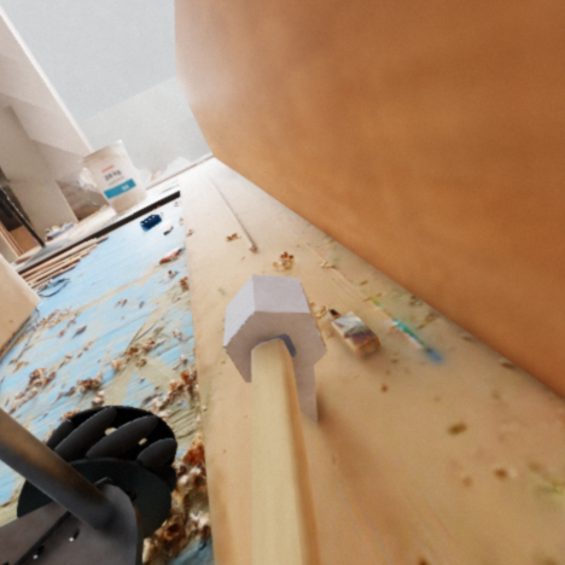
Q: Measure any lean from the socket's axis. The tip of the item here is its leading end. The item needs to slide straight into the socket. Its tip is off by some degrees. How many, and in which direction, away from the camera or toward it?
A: 4.5 degrees, away from the camera.

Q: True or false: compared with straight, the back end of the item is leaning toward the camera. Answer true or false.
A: true

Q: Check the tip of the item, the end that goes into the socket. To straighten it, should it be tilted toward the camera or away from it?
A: Toward the camera

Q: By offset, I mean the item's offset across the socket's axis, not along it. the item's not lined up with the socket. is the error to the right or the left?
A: to the left

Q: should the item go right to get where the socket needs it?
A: yes

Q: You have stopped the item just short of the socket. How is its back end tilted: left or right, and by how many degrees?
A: Left, 1.6°

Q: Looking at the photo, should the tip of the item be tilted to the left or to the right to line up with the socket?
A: To the left.

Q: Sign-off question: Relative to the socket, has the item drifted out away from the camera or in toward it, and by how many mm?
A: In toward the camera, 2.6 mm
